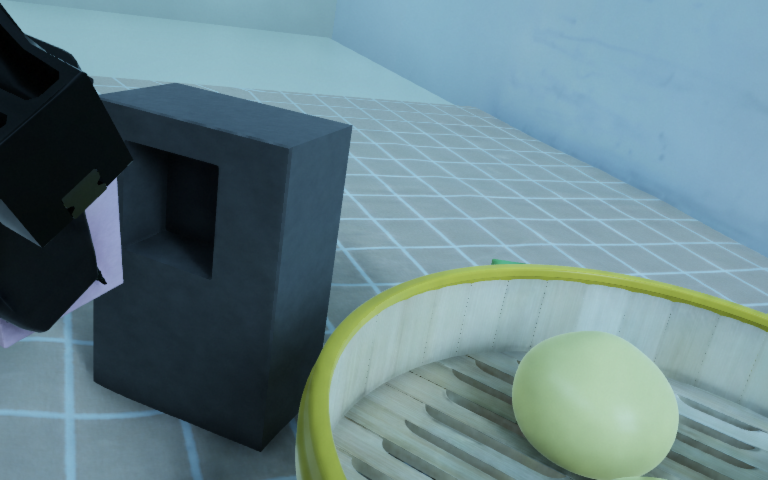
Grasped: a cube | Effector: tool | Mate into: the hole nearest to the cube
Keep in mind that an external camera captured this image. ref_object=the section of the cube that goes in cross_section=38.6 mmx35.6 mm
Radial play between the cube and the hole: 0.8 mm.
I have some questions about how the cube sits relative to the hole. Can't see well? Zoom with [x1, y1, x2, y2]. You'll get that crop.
[0, 0, 350, 350]
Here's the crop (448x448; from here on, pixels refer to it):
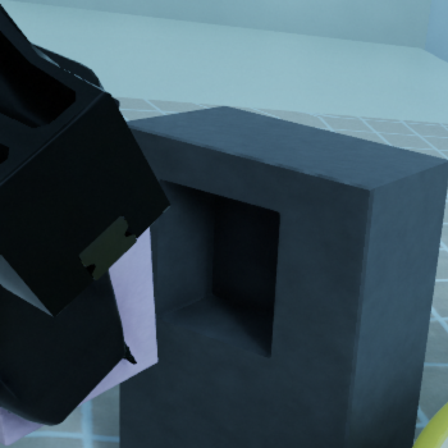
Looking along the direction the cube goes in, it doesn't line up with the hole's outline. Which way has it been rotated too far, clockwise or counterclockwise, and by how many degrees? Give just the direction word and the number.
clockwise 3.9
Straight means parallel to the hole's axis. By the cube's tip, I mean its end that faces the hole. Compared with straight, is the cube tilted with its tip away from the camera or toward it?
It's tilted with its tip toward the camera.
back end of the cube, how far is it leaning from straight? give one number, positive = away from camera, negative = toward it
+9.9°
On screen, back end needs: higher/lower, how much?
Higher, 3.2°
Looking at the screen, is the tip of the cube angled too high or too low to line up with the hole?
Too high
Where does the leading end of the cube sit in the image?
(99, 262)
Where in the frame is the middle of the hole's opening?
(215, 269)
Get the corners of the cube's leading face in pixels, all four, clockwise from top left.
(37, 158), (153, 210), (159, 362), (53, 305)
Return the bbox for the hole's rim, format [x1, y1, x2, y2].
[156, 178, 280, 358]
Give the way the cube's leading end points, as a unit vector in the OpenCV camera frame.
[0.50, -0.38, 0.78]
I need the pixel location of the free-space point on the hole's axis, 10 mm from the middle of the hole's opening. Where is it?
(189, 279)
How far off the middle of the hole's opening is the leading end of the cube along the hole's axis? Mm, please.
36 mm
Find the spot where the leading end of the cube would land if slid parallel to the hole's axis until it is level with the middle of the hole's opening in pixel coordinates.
(203, 227)
